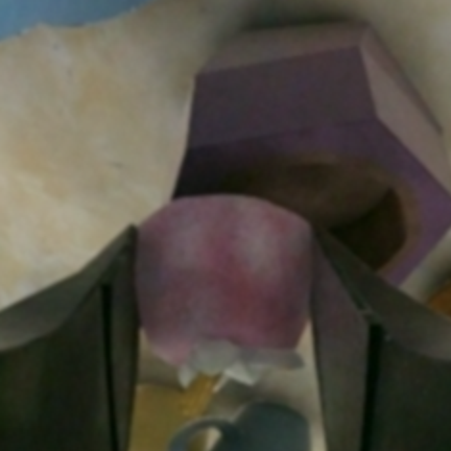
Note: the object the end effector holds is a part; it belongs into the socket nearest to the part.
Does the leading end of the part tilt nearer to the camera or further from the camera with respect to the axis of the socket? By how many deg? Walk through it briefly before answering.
If it were straight, the part would be seen about 54° from end-on
It's seen about 59° from end-on
Its back end leans 59 - 54 = 5° further from the camera, so its leading end points nearer to the camera
=> 5° nearer
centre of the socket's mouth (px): (306, 237)
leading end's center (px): (224, 247)
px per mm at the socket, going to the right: 3.4
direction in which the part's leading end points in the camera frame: [-0.02, -0.80, 0.59]
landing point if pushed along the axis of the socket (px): (225, 236)
